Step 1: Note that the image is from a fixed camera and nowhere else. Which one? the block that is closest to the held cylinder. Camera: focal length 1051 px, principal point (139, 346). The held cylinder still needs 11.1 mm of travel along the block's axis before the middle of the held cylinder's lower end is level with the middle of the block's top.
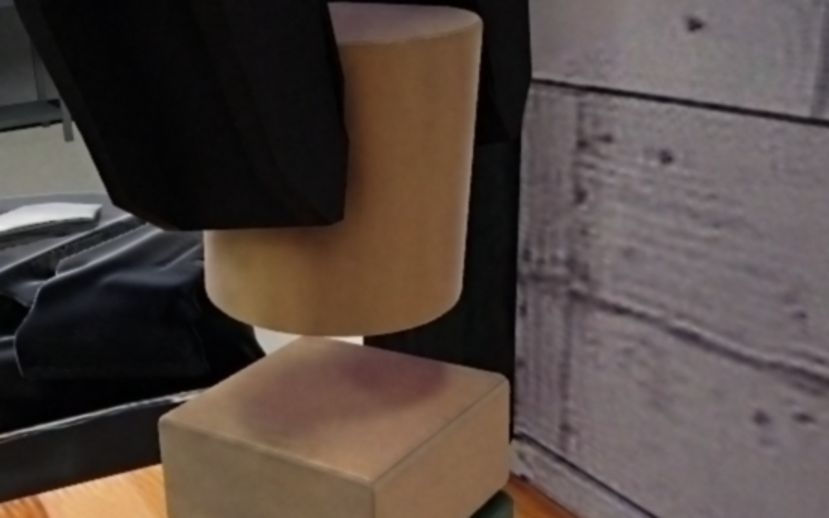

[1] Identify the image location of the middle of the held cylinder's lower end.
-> (330, 287)

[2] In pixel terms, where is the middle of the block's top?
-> (332, 394)

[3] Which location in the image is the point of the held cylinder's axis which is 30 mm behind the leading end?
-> (337, 19)

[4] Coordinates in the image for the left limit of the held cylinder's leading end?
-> (205, 287)

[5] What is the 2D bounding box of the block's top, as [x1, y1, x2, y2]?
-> [152, 330, 513, 482]

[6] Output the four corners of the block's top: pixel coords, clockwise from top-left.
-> (152, 414), (302, 330), (513, 373), (374, 482)

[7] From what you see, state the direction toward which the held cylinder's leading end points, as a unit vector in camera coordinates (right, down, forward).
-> [0.05, 0.91, 0.42]

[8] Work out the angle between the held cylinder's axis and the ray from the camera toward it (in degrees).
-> 68°

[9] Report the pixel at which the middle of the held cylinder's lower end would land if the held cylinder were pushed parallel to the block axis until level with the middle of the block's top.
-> (334, 375)

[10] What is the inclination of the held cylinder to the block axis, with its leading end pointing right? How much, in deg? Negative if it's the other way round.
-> -3

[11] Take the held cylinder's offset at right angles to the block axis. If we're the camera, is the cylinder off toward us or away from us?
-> away from us

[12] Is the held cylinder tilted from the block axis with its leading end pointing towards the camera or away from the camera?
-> away

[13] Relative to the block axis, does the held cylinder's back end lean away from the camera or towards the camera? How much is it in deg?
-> towards, 2°
